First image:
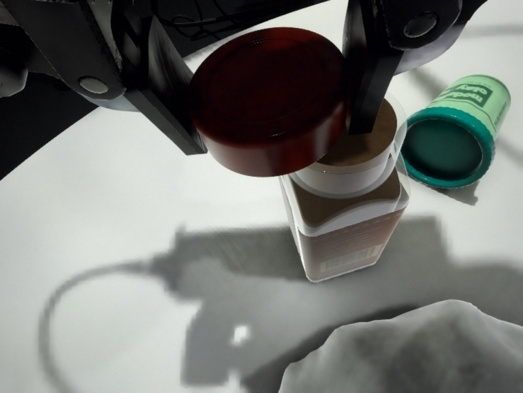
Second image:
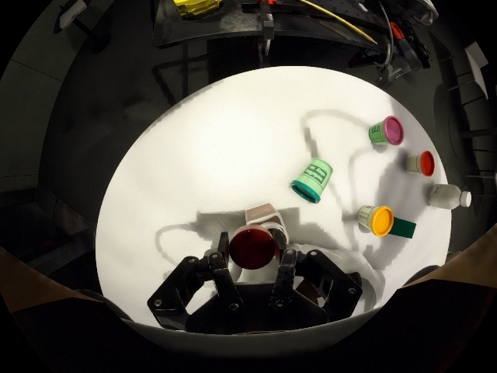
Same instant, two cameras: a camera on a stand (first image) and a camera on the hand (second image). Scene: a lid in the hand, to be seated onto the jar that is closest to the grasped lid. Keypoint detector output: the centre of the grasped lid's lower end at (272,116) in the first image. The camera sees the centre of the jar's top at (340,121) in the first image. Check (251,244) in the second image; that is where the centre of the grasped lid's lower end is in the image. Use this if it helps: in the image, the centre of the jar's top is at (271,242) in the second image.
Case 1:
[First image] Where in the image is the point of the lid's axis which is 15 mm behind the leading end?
(263,77)
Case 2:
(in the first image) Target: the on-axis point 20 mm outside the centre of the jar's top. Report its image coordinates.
(344,66)
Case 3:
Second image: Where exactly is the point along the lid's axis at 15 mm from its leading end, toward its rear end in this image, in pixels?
(252,250)
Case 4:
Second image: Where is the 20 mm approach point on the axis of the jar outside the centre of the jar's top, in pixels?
(274,250)
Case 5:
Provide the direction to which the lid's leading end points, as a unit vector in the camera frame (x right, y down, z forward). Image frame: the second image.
[-0.02, -0.10, 1.00]
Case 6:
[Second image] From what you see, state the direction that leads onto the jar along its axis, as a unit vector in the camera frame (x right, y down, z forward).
[-0.03, -0.08, 1.00]
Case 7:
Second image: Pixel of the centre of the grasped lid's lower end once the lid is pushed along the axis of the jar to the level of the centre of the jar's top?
(251,243)
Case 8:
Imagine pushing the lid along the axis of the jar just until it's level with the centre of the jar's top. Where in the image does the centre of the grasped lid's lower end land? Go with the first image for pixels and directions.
(274,126)
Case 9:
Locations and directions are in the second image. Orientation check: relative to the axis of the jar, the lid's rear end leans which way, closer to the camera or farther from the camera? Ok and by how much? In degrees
farther, 1°
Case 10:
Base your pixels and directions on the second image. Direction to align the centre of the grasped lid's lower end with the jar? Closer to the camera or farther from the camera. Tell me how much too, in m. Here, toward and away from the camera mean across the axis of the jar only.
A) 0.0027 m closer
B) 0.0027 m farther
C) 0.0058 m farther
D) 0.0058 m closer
C
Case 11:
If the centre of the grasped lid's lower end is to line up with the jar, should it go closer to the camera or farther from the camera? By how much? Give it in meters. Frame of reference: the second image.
farther, 0.0058 m
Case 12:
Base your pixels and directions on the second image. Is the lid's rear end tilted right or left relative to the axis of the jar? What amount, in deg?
left, 1°
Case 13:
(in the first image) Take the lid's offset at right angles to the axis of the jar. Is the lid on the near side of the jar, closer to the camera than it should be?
No
